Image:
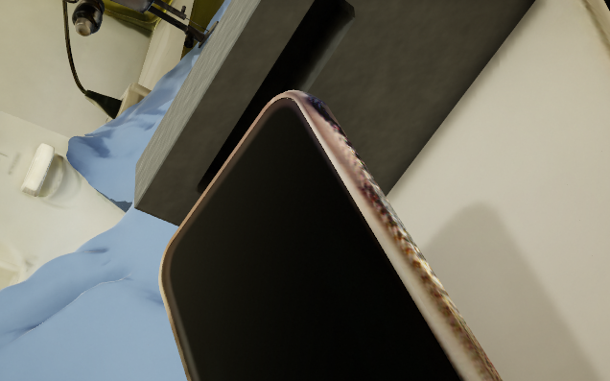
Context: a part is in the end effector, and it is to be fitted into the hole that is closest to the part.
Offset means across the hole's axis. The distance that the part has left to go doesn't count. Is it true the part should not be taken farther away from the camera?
Yes
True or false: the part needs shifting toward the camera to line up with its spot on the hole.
True
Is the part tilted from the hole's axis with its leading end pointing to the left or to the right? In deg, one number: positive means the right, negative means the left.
-6
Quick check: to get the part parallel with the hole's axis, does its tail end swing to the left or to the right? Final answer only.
left
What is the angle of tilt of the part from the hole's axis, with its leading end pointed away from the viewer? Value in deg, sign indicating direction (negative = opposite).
-16
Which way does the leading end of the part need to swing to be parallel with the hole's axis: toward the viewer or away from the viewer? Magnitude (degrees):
away, 16 degrees
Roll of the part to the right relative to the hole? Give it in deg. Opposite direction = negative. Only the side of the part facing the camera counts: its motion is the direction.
-1
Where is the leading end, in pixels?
(225, 178)
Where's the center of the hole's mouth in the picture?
(273, 106)
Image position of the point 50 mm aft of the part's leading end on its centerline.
(281, 305)
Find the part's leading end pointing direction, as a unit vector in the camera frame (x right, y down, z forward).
[-0.37, -0.66, 0.65]
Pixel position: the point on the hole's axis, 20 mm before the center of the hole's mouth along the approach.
(283, 129)
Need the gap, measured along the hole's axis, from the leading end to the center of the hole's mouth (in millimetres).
29.7 mm
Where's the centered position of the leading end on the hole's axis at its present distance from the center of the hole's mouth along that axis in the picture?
(289, 142)
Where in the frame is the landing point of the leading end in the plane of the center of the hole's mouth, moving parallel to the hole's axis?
(216, 138)
